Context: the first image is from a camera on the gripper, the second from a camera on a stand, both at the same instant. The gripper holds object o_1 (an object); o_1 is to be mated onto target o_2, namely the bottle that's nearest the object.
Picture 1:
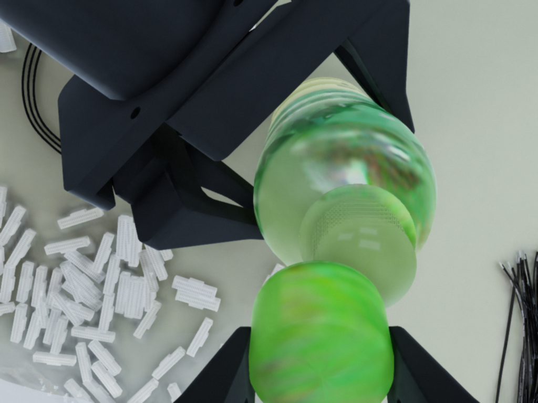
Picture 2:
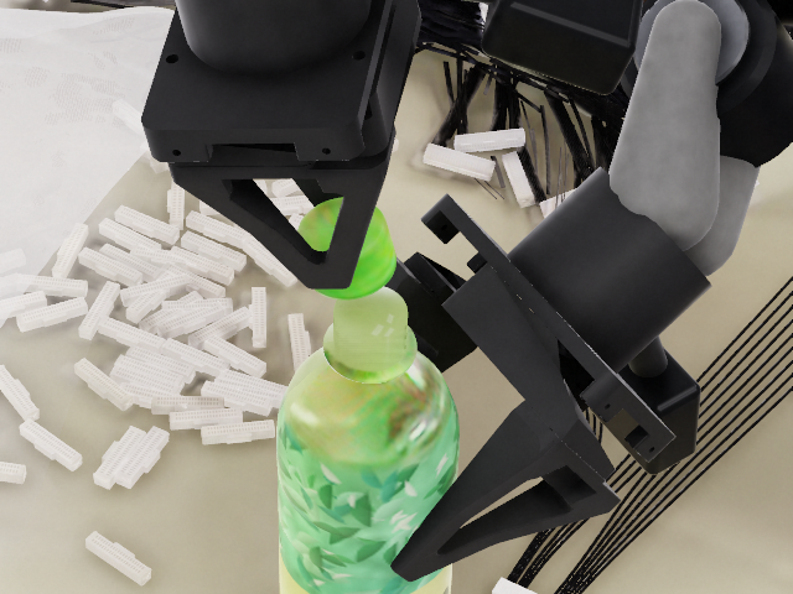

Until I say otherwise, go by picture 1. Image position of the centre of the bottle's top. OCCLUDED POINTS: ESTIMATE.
(364, 267)
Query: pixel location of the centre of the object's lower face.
(318, 313)
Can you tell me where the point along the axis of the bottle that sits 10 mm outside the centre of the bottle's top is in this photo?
(370, 285)
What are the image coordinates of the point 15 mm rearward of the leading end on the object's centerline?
(320, 361)
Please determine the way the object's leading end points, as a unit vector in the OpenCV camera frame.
[0.05, -0.46, 0.88]
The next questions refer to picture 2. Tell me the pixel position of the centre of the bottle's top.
(370, 311)
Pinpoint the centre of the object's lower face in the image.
(351, 267)
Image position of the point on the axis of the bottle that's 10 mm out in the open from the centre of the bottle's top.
(371, 290)
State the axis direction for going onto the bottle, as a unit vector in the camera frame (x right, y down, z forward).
[-0.04, 0.68, 0.74]
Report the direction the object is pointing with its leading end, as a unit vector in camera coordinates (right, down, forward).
[0.16, 0.69, 0.70]
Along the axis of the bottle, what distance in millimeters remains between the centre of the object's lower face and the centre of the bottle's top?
7.2 mm
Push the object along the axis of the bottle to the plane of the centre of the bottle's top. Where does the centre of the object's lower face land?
(351, 282)
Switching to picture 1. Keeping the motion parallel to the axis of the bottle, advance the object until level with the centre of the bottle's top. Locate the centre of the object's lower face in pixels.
(317, 299)
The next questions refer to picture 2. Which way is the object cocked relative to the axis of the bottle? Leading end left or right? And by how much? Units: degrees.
right, 11°
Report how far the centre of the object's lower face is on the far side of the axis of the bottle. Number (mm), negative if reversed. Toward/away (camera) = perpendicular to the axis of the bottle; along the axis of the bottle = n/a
+12.4
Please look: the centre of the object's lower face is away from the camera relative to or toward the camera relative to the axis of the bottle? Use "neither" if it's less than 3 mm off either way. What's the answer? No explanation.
away
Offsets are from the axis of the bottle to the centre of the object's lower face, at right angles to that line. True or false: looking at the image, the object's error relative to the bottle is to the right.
False
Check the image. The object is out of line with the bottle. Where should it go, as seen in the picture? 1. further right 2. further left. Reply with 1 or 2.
1
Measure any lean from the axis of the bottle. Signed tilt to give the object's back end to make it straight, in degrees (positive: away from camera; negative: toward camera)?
-2°
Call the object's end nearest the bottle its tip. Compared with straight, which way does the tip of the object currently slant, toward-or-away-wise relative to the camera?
Toward the camera
